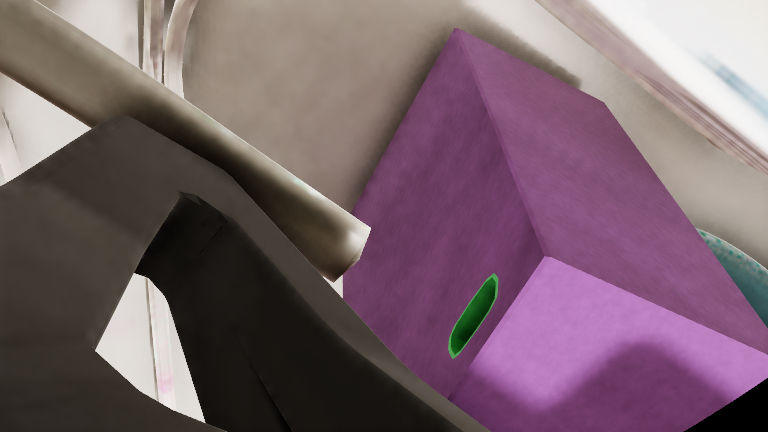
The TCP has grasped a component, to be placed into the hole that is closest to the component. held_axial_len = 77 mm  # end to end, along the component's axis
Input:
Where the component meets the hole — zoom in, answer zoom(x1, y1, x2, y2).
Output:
zoom(280, 50, 650, 420)
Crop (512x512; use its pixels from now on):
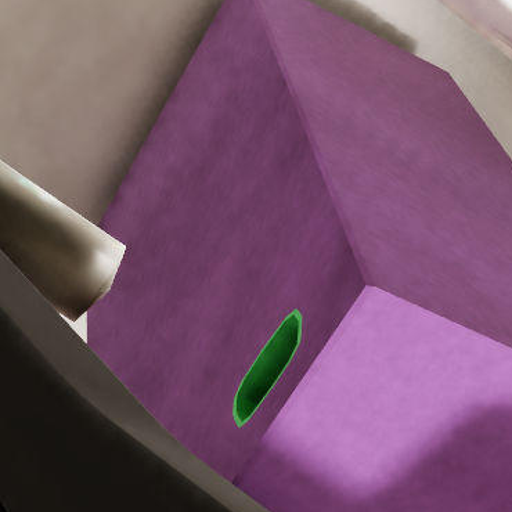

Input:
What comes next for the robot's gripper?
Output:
Swing the component's tail end 9.2° toward the bottom of the picture and 8.1° to the near side, pivoting on its leading end. Move the component 0.09 cm toward the bottom of the picture and 0.07 cm to the far side. Then slide it straight in.
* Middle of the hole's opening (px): x=267, y=368
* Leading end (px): x=109, y=290
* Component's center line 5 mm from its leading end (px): x=56, y=256
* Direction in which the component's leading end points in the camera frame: [0.84, 0.53, 0.10]
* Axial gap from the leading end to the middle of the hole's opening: 1.53 cm
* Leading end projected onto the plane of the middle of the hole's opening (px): x=274, y=360
